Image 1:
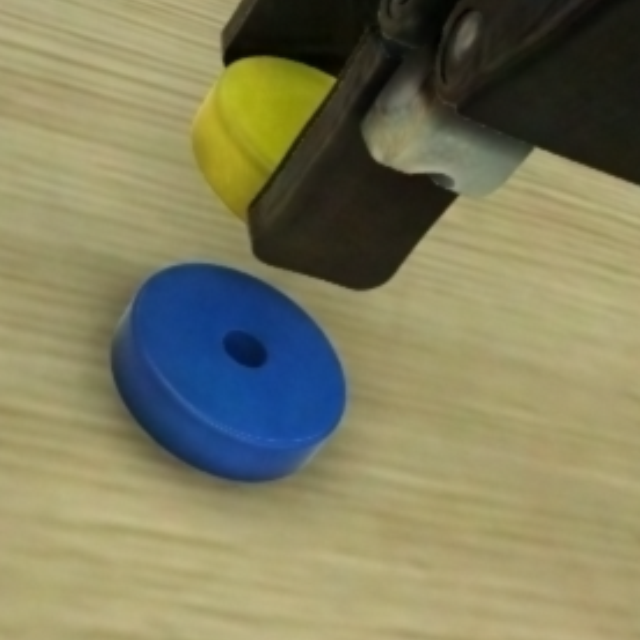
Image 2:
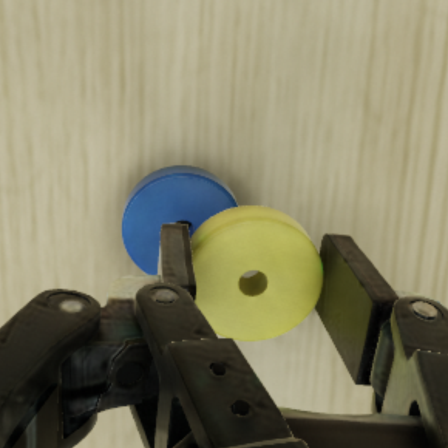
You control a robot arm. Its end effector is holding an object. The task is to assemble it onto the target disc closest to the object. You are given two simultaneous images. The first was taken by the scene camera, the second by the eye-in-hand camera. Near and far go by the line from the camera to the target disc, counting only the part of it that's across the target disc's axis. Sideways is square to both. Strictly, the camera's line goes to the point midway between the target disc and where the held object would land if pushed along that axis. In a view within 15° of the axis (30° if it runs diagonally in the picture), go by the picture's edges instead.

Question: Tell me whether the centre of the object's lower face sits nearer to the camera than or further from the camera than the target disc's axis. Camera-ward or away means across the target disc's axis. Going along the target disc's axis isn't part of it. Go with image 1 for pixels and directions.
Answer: Further

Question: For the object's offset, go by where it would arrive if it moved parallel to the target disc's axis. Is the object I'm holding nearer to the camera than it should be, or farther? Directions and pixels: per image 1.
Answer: It's farther than it should be.

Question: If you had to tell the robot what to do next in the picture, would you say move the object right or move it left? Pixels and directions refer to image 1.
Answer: I'd say move it right.

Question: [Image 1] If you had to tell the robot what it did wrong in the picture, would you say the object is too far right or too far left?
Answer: I'd say it's too far left.
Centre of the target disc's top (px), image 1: (244, 347)
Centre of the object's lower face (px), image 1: (295, 184)
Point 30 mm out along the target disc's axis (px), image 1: (340, 211)
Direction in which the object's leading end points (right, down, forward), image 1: [-0.46, 0.64, 0.62]
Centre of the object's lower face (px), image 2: (247, 265)
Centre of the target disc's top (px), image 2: (182, 231)
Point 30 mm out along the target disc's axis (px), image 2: (188, 276)
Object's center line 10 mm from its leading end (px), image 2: (253, 283)
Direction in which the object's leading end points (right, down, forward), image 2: [0.01, -0.34, 0.94]
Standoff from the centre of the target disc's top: 20 mm
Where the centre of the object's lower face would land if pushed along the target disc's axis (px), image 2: (237, 236)
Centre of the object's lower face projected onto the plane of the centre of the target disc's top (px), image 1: (236, 272)

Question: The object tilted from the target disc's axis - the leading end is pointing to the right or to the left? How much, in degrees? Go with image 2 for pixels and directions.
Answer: 0.4 degrees left

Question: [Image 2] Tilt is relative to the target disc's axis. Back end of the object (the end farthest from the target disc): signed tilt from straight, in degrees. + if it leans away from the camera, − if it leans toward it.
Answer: 1.5°

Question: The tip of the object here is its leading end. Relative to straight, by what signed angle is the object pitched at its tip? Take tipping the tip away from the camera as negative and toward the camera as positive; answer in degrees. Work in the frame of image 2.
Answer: +1.5°
